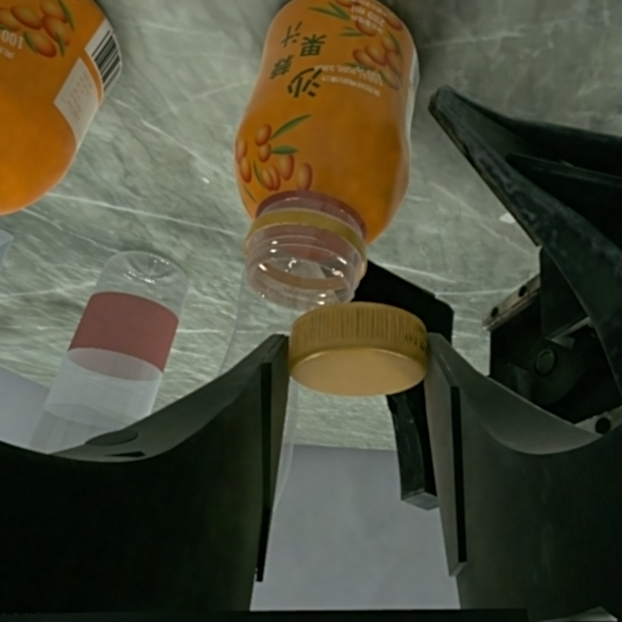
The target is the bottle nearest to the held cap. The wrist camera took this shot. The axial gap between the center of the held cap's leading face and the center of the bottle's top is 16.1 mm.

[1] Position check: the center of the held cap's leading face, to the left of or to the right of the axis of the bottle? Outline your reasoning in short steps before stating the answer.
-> Leading end at (358, 335), bottle at (300, 287)
Gap along the axis ≈ 16.1 mm
Pushed straight on, it lands at (363, 288)
Its miss has a component of 62.9 px right
Scale that way ≈ 3.17 px/mm
Offset = 62.9 / 3.17 = 19.8 mm
Answer: right
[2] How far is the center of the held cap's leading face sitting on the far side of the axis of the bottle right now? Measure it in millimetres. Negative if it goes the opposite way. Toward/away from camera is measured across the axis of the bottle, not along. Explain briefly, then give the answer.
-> Leading end at (358, 335), bottle at (300, 287)
Gap along the axis ≈ 16.1 mm
Pushed straight on, it lands at (363, 288)
Its miss has a component of 8.7 px to the near side
Scale that way ≈ 1.55 px/mm
Offset = 8.7 / 1.55 = 5.6 mm
Answer: -5.6
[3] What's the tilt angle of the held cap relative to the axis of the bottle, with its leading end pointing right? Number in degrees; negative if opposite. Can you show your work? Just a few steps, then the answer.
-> Leading end at (358, 335)
10 mm back along its center line: (358, 366)
If it were straight, that would be at (354, 366)
The difference has a component of 3.3 px right
At about 3.46 px/mm, that's 3.3 / 3.46 = 1.0 mm
Its tail end leans asin(1.0 / 10) = 6° that way, so its leading end points left
Answer: -6
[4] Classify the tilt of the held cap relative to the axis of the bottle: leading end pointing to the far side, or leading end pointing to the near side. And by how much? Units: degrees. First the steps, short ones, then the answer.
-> If it were straight, the held cap would be seen about 66° from end-on
It's seen about 65° from end-on
Its tail end leans 66 - 65 = 1° to the near side, so its leading end points to the far side
Answer: 1° to the far side
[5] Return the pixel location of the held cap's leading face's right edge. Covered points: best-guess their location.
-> (424, 338)
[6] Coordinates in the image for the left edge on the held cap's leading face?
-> (289, 331)
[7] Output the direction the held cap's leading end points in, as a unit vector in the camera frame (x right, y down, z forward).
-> [-0.01, -0.87, 0.49]
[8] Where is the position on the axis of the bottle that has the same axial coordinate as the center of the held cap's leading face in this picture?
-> (291, 333)
